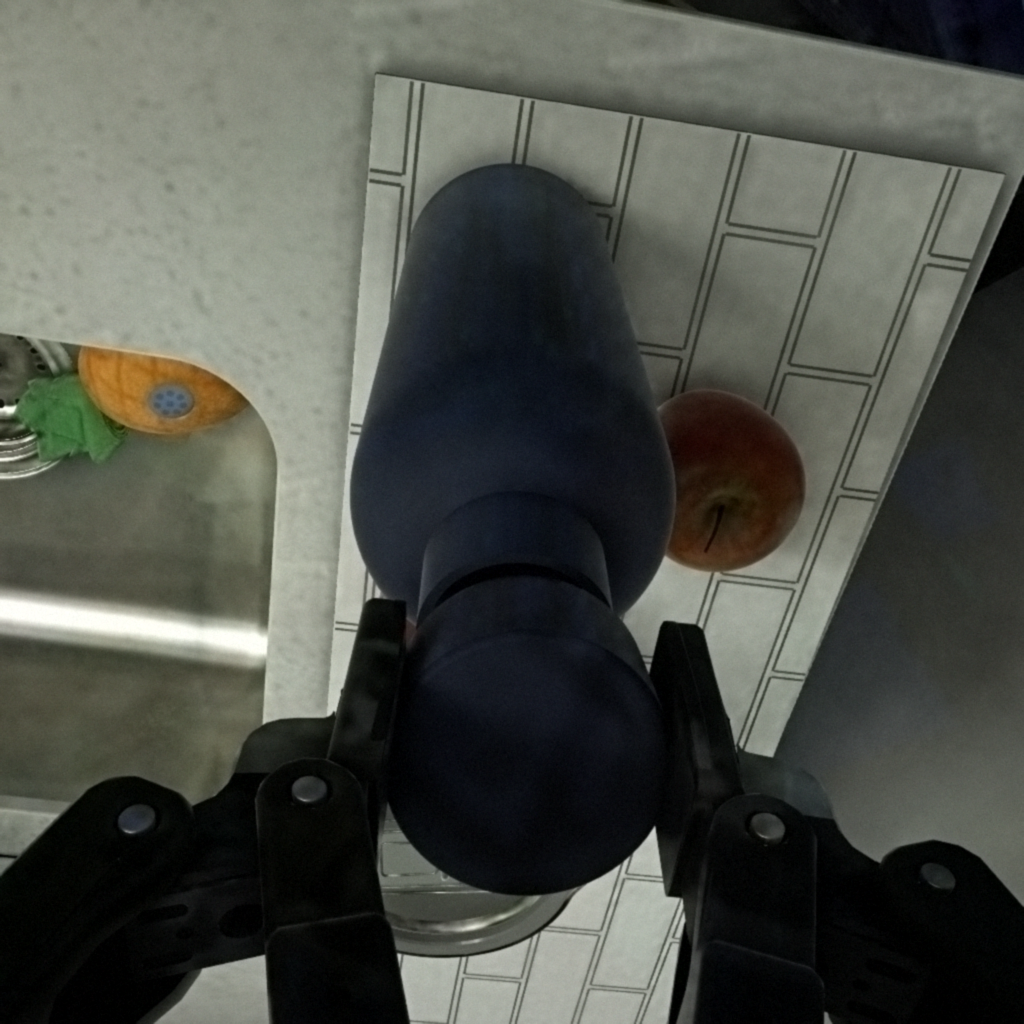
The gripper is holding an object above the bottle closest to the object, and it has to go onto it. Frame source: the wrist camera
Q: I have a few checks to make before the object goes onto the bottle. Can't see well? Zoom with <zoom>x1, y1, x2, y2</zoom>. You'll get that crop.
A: <zoom>230, 560, 680, 1010</zoom>
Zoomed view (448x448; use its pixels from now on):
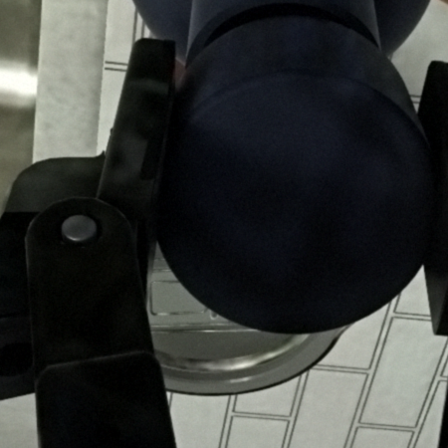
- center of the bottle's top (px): [284, 75]
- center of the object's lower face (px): [290, 131]
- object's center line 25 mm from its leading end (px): [296, 201]
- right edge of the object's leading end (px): [414, 127]
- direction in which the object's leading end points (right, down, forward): [-0.02, -0.24, 0.97]
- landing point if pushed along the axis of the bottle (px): [289, 77]
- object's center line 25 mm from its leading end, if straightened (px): [293, 244]
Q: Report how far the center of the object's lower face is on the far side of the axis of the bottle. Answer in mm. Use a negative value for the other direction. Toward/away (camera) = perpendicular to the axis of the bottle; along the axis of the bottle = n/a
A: 0.5
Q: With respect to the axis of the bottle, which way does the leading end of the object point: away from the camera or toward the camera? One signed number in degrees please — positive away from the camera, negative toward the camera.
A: 18
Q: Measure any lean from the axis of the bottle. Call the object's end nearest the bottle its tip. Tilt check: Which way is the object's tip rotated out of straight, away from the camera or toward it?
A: The tip is rotated 18° away from the camera.
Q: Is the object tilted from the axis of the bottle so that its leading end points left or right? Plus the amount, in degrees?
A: left, 1°
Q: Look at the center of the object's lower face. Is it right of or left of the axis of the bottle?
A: right
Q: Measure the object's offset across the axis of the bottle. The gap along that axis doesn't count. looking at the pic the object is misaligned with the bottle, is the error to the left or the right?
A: to the right
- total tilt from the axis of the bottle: 18°
